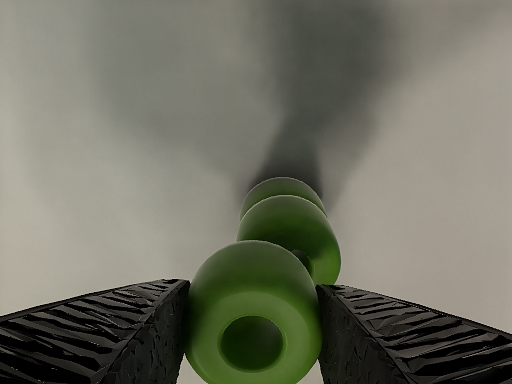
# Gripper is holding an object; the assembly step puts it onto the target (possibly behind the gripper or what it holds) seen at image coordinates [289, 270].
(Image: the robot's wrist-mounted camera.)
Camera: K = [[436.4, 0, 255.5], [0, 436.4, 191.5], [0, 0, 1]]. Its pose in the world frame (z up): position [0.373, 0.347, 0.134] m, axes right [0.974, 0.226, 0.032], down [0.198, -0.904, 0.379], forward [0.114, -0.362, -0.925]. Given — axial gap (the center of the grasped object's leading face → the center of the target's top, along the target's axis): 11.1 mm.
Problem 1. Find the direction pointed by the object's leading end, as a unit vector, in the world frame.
[0.04, -0.08, -1.00]
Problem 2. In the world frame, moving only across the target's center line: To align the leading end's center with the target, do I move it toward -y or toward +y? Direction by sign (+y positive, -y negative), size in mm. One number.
0.6
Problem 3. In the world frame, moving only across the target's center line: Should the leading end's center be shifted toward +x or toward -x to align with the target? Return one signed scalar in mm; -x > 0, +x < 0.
-9.9
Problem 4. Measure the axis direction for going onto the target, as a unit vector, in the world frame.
[0.00, 0.00, -1.00]
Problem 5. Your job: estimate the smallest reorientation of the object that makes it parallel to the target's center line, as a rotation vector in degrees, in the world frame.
[5, 2, 0]
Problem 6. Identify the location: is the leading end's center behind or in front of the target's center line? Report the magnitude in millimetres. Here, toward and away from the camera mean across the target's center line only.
In front, 2.7 mm
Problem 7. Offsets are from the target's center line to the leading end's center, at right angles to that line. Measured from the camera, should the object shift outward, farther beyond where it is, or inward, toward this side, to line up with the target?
Outward
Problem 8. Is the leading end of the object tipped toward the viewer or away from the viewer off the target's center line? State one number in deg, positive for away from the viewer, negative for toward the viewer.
5
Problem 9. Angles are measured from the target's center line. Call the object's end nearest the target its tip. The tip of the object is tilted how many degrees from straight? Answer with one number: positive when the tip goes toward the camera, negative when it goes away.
-5°
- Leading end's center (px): (252, 291)
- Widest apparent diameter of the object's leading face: 116 px
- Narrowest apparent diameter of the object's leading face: 103 px
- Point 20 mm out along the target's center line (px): (299, 321)
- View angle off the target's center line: 33 degrees
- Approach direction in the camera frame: [-0.03, -0.38, 0.92]
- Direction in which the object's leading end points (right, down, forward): [-0.01, -0.30, 0.95]
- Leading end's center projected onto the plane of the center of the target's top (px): (251, 265)
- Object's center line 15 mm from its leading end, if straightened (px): (254, 336)
